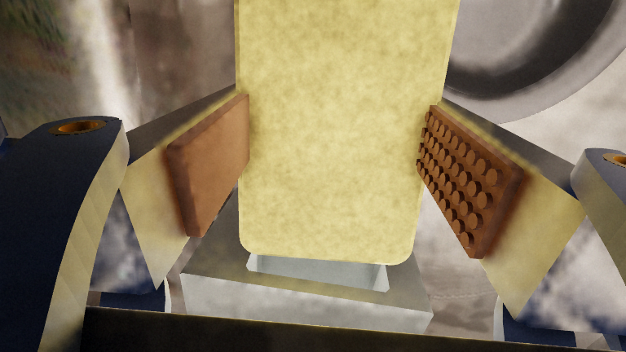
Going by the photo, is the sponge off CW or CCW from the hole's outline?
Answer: It's off 2° CCW.
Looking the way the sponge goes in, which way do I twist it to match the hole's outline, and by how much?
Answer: Clockwise, 2°
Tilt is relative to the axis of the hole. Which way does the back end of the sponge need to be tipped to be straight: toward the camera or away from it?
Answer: The back end needs to be tipped toward the camera.
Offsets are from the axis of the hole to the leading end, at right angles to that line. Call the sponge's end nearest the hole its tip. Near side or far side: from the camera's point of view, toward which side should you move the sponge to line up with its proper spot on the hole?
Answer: Far side
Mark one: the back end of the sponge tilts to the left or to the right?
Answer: left
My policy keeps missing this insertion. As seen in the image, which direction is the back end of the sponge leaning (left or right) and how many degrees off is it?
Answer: Left, 5 degrees
